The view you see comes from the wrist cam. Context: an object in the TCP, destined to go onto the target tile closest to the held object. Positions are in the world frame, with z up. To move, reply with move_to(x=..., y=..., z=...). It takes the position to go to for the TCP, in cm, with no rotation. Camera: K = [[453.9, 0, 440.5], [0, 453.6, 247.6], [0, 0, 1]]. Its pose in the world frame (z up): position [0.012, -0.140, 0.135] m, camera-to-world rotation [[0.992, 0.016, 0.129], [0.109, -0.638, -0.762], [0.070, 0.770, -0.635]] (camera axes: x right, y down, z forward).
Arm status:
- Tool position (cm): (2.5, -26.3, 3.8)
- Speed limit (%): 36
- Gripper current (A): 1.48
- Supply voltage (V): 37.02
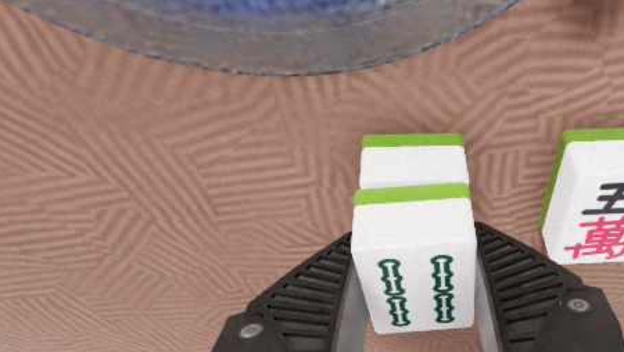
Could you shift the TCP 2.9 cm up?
move_to(x=2.5, y=-26.3, z=6.7)
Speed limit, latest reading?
36%
